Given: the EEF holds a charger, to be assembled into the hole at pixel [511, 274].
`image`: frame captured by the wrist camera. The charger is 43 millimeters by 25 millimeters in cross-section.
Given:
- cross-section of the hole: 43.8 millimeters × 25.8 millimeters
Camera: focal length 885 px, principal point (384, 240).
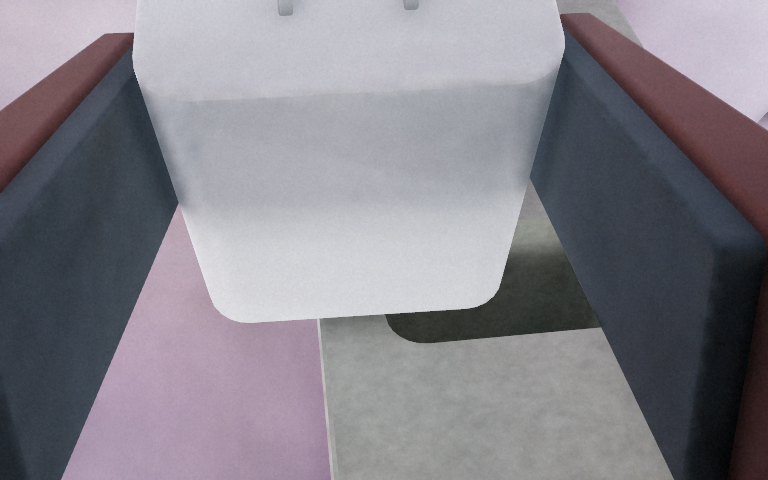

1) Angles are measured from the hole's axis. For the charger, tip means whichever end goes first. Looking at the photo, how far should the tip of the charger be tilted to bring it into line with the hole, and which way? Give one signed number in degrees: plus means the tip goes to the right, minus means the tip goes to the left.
2°
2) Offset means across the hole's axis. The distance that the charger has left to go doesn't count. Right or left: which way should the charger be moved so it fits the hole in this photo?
right
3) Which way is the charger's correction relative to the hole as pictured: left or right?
Right
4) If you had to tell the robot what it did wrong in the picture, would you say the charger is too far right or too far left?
I'd say it's too far left.
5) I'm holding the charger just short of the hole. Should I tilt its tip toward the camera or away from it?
Toward the camera.
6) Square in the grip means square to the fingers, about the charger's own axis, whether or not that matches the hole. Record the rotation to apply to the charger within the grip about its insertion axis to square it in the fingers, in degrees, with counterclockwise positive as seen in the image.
-2°
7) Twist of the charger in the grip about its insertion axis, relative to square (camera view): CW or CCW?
CCW
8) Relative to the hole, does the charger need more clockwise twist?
No.
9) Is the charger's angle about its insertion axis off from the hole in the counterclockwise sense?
No.
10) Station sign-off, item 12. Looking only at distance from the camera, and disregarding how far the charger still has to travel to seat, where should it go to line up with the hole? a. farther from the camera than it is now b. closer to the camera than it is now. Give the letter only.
a
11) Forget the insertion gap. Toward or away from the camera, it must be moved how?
Away from the camera
